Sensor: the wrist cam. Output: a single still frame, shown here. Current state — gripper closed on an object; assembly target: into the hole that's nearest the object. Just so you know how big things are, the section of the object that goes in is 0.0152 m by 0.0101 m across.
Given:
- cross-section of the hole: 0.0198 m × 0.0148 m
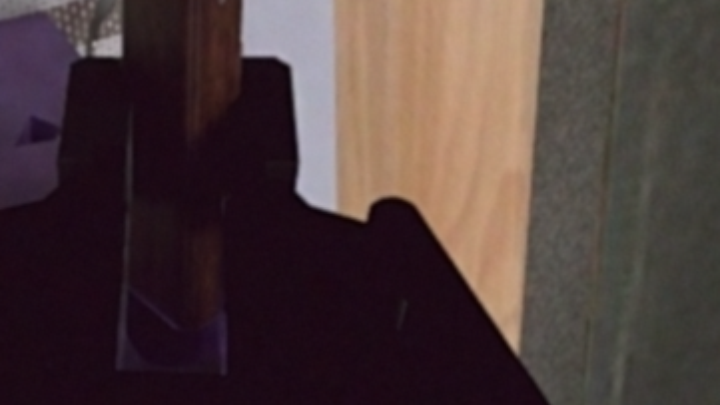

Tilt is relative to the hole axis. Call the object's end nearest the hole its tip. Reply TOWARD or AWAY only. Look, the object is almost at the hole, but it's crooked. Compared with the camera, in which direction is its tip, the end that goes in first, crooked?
AWAY
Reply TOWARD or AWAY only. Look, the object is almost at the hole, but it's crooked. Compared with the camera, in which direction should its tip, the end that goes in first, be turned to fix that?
TOWARD
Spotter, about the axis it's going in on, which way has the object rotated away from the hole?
Counterclockwise
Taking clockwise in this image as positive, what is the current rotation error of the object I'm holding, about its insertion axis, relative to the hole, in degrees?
-19°
